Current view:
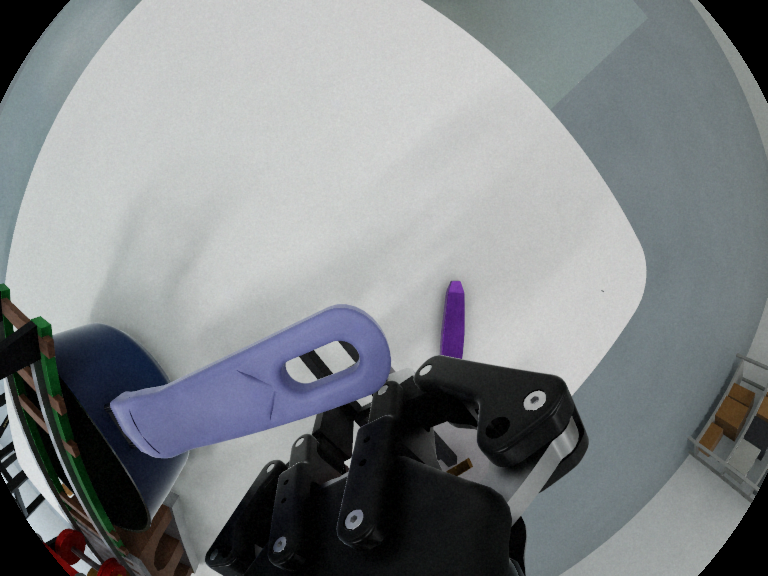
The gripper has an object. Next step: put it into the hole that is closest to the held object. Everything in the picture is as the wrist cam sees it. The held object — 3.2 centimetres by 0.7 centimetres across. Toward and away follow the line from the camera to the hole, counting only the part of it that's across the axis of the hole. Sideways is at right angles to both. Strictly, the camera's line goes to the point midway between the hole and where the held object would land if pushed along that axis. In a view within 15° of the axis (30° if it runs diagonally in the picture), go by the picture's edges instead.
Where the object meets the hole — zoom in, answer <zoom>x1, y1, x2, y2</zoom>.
<zoom>270, 310, 490, 530</zoom>
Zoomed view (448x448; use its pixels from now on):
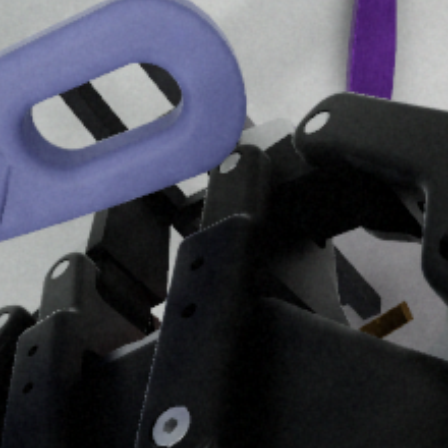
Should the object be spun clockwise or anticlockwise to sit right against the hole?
anticlockwise
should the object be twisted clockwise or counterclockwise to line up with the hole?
counterclockwise
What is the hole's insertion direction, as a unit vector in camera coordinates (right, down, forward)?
[0.60, 0.78, 0.17]
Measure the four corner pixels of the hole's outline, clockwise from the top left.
(309, 357), (399, 304), (407, 321), (313, 375)
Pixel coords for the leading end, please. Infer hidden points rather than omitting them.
(335, 322)
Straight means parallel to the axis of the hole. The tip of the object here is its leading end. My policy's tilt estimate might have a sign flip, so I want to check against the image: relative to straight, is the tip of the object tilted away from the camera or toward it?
The tip is tilted toward the camera.
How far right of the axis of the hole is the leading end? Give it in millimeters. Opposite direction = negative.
0
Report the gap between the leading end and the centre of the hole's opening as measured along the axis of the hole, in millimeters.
6 mm
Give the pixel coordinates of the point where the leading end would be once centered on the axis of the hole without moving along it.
(347, 332)
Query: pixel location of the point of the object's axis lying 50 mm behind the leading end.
(235, 217)
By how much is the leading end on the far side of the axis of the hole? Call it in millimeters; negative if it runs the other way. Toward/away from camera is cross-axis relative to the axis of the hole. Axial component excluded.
7
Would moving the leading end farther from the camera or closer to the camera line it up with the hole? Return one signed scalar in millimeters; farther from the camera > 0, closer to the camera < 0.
-7
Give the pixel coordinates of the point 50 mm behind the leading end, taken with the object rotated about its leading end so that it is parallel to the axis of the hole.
(235, 227)
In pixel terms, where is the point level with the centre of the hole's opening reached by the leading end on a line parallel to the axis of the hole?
(345, 331)
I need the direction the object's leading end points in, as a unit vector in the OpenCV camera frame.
[0.60, 0.79, 0.08]
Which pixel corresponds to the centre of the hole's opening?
(357, 341)
